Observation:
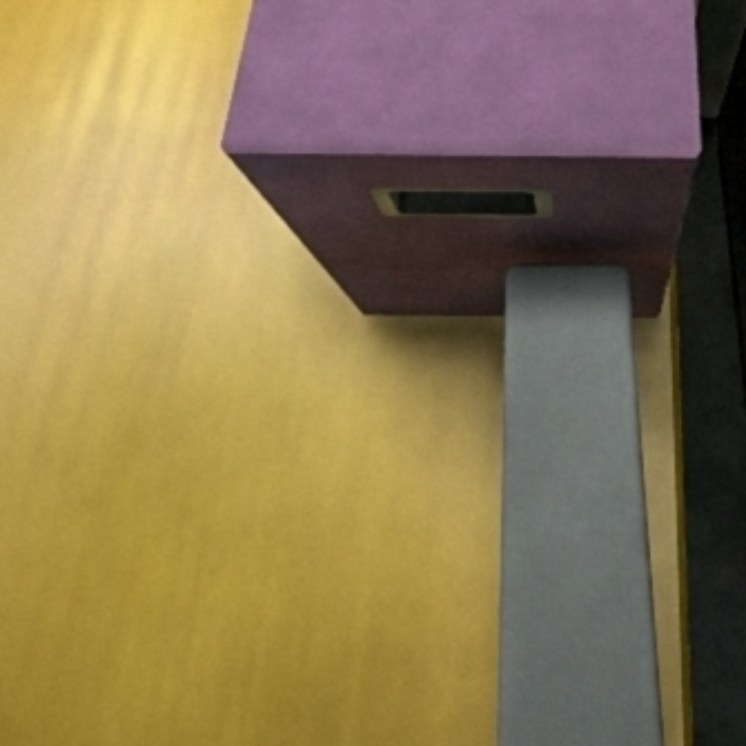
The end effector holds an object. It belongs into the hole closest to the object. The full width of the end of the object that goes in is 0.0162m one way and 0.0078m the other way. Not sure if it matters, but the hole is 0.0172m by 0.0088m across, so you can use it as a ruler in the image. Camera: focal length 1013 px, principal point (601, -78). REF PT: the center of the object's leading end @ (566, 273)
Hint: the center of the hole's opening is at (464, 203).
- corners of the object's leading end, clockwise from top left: (506, 261), (623, 253), (624, 284), (512, 292)

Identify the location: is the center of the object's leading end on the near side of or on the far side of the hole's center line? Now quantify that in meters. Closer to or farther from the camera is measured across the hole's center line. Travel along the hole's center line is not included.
0.0181 m to the far side
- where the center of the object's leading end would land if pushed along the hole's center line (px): (567, 248)
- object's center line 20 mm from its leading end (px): (570, 426)

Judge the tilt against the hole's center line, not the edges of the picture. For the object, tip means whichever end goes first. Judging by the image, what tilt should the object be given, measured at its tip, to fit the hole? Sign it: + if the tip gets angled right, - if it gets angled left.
2°

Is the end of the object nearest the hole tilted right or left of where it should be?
left
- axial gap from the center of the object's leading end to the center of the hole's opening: 0.0033 m

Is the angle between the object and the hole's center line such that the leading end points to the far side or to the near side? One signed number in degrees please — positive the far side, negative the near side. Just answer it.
16

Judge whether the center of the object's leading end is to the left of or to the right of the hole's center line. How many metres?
0.0134 m right

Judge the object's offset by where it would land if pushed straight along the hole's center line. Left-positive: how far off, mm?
-13.4 mm
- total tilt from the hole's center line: 16 degrees
